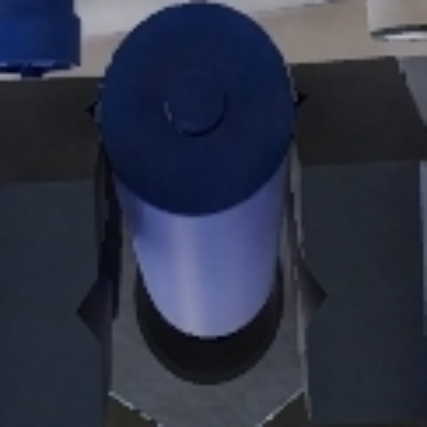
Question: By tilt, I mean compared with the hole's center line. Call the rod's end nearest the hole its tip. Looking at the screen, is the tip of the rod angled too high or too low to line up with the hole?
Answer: Too low
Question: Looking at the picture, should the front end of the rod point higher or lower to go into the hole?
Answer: higher
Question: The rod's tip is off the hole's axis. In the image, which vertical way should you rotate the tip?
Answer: Up
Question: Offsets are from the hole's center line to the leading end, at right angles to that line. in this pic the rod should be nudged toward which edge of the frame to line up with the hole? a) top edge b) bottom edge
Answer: b
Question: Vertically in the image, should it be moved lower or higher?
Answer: Lower
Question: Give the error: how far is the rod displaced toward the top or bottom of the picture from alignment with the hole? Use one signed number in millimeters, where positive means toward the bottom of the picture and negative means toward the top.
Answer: -4.0 mm
